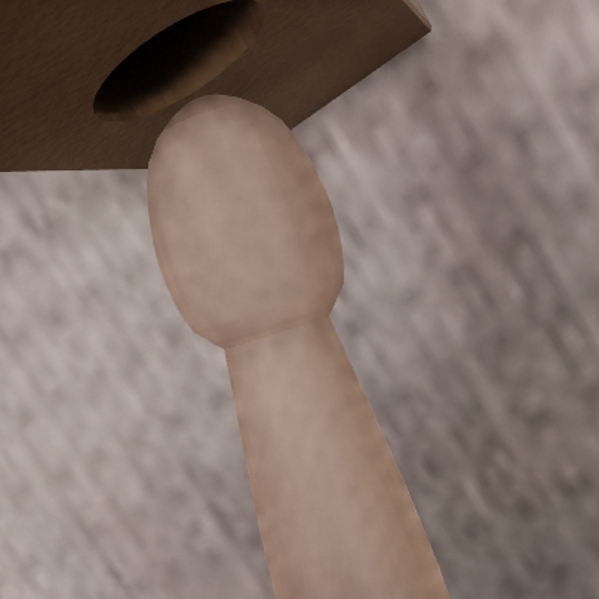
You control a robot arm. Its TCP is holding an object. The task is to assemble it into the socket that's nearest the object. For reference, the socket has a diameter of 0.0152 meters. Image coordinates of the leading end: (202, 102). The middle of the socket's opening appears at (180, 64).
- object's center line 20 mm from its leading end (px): (283, 355)
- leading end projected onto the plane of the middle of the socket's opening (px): (177, 57)

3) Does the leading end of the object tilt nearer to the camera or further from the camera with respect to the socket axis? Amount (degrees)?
0°

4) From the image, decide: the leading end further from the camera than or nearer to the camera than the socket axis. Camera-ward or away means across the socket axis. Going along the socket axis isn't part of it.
nearer

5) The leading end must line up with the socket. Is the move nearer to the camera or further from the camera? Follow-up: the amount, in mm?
1.7 mm further

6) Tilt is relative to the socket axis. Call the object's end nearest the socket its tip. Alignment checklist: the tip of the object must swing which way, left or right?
left
